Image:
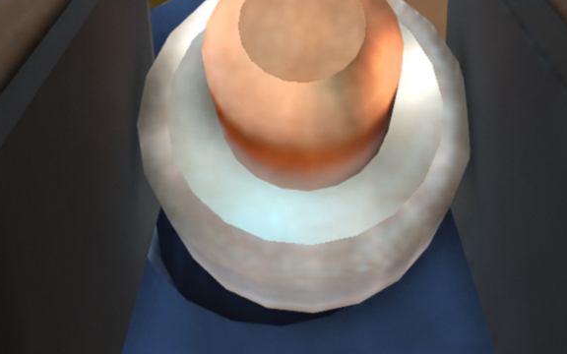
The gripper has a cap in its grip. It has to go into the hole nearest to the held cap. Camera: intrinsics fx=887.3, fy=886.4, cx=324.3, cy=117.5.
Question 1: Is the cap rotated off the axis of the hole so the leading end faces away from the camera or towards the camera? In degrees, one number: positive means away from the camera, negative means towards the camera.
-1

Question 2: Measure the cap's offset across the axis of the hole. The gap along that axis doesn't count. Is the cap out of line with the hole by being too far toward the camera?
Yes

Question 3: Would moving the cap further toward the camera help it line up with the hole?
No

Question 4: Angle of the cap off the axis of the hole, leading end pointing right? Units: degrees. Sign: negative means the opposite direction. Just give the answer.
0

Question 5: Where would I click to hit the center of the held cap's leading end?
(307, 170)

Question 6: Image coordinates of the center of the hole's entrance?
(276, 172)

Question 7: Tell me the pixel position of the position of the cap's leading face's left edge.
(166, 185)

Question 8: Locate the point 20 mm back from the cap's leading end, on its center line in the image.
(304, 104)

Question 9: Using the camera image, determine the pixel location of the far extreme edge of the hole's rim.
(263, 36)

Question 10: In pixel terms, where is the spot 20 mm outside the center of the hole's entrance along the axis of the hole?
(267, 118)

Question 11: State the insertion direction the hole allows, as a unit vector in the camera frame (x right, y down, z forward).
[-0.01, 0.33, 0.94]

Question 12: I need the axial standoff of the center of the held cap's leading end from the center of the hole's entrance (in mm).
10.0

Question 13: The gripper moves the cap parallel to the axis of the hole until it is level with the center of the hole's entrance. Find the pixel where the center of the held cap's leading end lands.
(308, 193)

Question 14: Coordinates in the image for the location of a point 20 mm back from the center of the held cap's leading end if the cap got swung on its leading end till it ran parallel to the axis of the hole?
(304, 109)
